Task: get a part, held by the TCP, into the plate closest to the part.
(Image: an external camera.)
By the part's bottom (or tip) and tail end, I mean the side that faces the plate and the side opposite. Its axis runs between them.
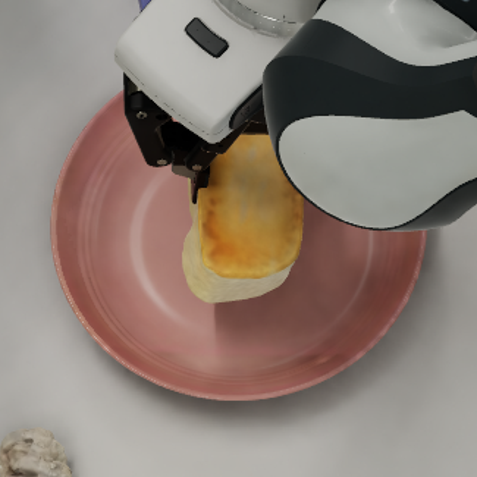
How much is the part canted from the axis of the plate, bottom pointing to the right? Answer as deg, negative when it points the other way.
-10
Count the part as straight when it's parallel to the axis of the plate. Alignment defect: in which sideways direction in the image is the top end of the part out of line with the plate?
Right
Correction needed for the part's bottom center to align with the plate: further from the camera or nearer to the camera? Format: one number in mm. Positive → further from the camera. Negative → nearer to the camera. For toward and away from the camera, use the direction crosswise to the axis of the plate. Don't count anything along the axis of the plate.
-1
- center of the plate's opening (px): (238, 221)
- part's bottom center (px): (237, 208)
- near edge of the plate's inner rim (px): (252, 394)
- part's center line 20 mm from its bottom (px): (243, 193)
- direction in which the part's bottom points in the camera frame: [-0.14, 0.35, 0.93]
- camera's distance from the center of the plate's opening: 158.6 cm
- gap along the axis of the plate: 16 mm
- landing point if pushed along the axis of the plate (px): (238, 219)
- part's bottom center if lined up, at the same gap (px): (237, 210)
